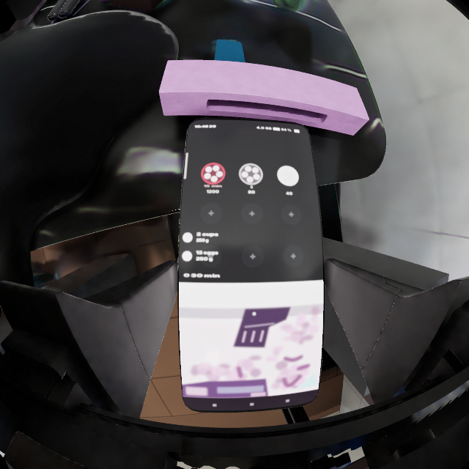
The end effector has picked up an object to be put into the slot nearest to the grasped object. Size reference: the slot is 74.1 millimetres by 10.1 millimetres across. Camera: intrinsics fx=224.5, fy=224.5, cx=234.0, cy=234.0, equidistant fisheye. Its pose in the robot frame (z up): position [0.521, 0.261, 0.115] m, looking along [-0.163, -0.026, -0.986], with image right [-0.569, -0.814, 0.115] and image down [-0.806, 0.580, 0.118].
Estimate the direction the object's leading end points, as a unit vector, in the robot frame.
[0.76, -0.57, -0.29]
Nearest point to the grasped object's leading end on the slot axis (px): (270, 114)
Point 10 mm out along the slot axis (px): (271, 122)

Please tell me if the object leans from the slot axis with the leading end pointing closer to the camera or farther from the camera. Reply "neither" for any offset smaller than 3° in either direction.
neither
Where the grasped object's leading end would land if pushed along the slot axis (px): (249, 116)

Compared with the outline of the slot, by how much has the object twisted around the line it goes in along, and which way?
Anticlockwise, 4.3°.

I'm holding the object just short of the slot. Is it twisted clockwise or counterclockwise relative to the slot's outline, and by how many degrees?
Counterclockwise, 4.3 degrees.
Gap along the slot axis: 3.6 mm
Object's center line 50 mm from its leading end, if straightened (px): (253, 197)

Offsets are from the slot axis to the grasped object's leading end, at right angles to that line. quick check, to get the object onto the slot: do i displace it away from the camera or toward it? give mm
toward the camera, 5.1 mm

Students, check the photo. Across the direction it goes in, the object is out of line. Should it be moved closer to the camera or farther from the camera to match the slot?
Closer
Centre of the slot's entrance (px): (269, 110)
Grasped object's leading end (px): (249, 121)

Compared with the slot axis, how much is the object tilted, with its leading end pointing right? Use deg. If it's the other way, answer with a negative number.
+0.8

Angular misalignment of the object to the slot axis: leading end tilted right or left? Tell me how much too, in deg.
Right, 0.8°
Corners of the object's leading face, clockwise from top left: (195, 116), (302, 121), (298, 129), (196, 124)

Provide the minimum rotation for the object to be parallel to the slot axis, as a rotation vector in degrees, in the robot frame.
[0, 0, 1]
